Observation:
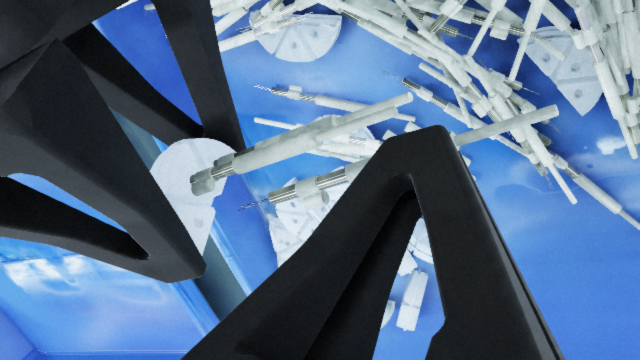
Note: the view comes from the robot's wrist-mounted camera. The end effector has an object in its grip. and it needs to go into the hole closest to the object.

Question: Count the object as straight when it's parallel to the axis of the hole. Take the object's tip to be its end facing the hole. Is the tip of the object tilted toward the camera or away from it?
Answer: toward

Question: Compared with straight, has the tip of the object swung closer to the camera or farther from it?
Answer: closer

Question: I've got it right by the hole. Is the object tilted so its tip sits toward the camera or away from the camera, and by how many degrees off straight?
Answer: Tip toward the camera, 4°

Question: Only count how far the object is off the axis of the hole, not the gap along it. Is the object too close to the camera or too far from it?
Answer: Too close

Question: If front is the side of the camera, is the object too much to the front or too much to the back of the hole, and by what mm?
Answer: Too much to the front, 1.6 mm.
